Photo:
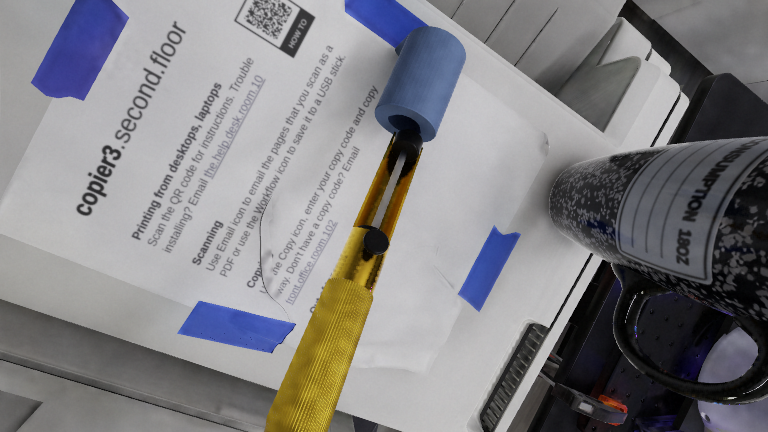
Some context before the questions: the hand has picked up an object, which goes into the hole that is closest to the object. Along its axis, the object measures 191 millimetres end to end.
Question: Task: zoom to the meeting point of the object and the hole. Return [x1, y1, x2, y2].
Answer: [300, 70, 480, 250]
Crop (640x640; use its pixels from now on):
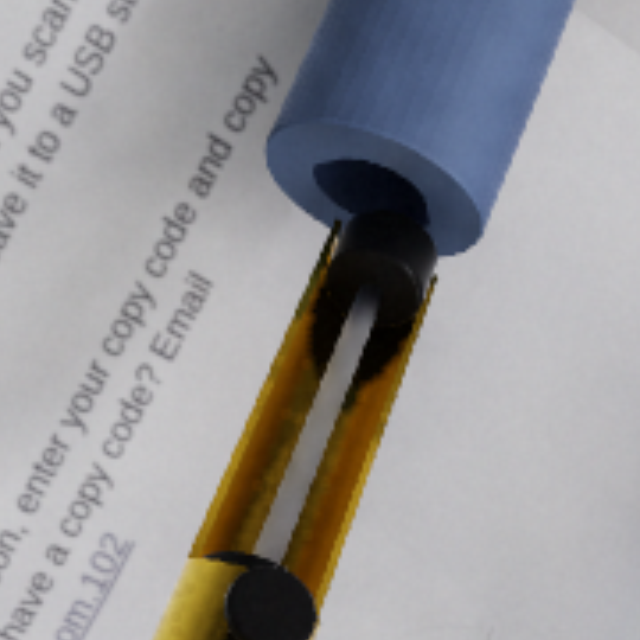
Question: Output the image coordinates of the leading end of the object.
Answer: (387, 247)
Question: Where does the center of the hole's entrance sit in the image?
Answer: (372, 194)
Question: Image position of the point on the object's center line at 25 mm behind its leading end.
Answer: (343, 358)
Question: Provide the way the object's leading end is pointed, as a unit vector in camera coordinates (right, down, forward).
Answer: [0.29, -0.76, 0.58]
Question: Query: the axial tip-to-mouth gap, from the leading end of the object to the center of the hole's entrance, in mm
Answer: 4.9 mm
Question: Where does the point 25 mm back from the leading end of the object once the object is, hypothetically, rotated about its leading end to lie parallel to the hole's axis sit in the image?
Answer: (329, 389)
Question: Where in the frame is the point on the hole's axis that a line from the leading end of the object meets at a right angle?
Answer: (360, 222)
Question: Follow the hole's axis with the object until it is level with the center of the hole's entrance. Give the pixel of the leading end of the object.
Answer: (399, 220)
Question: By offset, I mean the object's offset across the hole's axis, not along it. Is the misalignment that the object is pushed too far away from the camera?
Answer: Yes
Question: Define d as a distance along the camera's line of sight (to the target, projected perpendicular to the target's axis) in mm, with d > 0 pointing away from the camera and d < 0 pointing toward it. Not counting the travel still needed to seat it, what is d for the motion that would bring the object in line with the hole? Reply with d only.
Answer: -4.4
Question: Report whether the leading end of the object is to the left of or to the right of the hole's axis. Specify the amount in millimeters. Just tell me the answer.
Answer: Right, 5.3 mm
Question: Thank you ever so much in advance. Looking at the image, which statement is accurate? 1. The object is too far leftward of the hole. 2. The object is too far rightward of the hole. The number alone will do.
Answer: 2
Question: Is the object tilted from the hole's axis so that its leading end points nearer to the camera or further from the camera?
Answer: Further
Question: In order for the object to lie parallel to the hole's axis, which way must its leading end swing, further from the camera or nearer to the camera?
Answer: Nearer
